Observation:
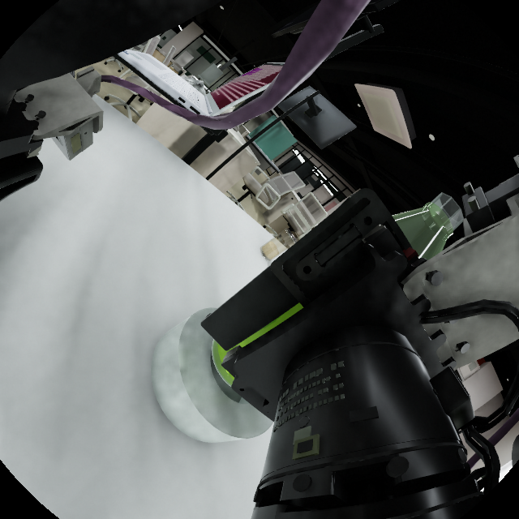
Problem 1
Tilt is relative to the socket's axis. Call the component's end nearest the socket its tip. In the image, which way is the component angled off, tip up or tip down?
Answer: Tip down
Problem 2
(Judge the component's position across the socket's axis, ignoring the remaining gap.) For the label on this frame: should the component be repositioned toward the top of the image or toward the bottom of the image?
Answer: Bottom
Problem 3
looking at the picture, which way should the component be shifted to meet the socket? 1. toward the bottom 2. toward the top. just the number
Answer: 1
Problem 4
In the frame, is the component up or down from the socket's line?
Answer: It's up from the line in the frame.
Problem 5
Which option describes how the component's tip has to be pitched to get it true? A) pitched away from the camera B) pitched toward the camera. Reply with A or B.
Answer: B
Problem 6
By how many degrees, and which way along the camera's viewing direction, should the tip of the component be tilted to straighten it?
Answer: 2° toward the camera
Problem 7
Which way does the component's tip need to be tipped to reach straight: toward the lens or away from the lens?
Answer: Toward the lens, by 2°.
